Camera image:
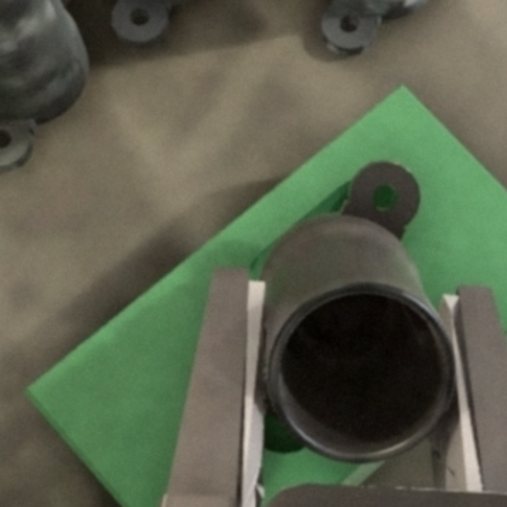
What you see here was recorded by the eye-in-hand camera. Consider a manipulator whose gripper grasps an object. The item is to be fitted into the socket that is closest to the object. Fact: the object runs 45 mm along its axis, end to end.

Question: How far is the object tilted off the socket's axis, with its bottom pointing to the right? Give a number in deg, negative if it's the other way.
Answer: -4
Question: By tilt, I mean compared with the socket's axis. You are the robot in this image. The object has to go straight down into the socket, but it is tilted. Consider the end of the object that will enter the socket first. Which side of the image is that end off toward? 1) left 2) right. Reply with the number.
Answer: 1
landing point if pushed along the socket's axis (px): (336, 309)
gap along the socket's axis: 0.0097 m
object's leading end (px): (337, 291)
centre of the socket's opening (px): (326, 310)
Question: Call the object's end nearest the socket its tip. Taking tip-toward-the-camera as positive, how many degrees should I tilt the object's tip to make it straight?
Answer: 29 degrees
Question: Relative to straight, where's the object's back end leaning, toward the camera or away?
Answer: It's leaning toward the camera.
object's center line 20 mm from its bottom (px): (347, 323)
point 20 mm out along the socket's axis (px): (327, 271)
